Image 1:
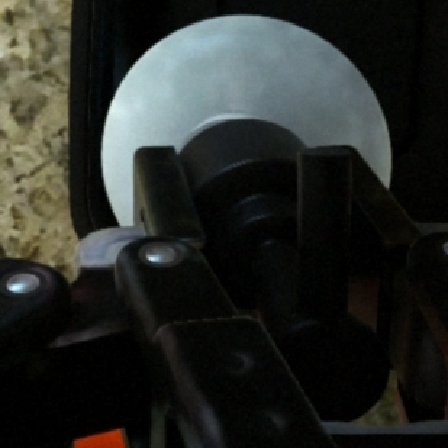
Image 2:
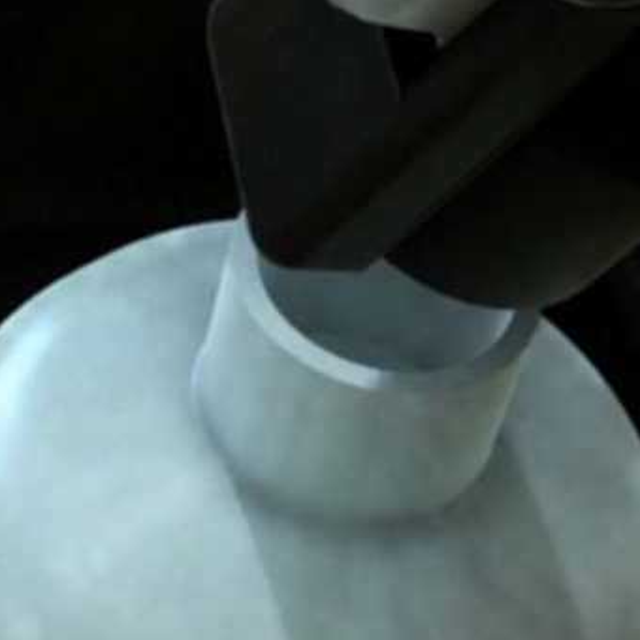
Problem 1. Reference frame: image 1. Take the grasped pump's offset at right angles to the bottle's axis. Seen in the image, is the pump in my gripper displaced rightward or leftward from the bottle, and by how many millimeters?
Rightward, 2.8 mm
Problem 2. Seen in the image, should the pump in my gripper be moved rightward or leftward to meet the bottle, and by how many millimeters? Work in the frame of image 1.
Leftward, 2.8 mm
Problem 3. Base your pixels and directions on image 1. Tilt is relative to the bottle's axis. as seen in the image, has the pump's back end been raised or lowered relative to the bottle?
it's been lowered.
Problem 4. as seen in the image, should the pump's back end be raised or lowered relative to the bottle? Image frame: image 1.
it should be raised.
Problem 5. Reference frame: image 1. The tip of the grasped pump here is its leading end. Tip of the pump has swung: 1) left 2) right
1
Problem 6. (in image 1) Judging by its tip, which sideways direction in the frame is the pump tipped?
Left
